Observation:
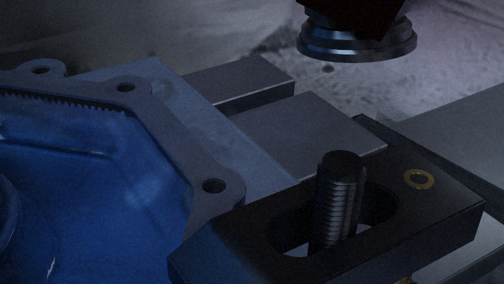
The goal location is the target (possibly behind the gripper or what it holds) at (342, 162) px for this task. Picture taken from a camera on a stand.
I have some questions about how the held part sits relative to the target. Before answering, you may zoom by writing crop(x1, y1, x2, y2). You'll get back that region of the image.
crop(220, 0, 460, 240)
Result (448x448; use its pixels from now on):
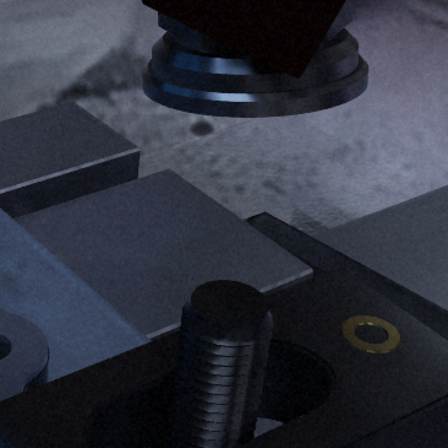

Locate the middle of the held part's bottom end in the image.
(253, 82)

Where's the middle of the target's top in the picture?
(229, 302)

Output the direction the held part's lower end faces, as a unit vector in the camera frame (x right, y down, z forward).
[0.06, 0.90, 0.43]

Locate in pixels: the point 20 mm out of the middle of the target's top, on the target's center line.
(245, 195)

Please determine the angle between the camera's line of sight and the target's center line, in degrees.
54

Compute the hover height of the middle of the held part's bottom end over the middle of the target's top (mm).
36.6

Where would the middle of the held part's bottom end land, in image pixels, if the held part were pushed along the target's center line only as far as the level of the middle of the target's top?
(224, 288)

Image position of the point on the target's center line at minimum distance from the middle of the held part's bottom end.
(259, 94)

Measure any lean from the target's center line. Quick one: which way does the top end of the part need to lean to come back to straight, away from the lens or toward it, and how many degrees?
Toward the lens, 8°

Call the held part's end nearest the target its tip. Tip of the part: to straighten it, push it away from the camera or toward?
Away

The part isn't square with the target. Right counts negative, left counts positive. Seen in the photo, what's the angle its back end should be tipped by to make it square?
-7°

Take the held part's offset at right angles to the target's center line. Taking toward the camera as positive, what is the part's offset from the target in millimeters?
-3.8 mm

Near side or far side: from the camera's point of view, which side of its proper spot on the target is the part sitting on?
Far side
